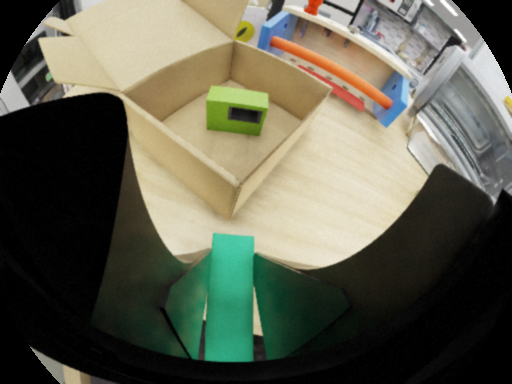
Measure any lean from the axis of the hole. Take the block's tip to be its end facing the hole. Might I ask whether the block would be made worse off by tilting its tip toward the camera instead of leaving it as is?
No

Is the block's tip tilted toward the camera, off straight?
No.
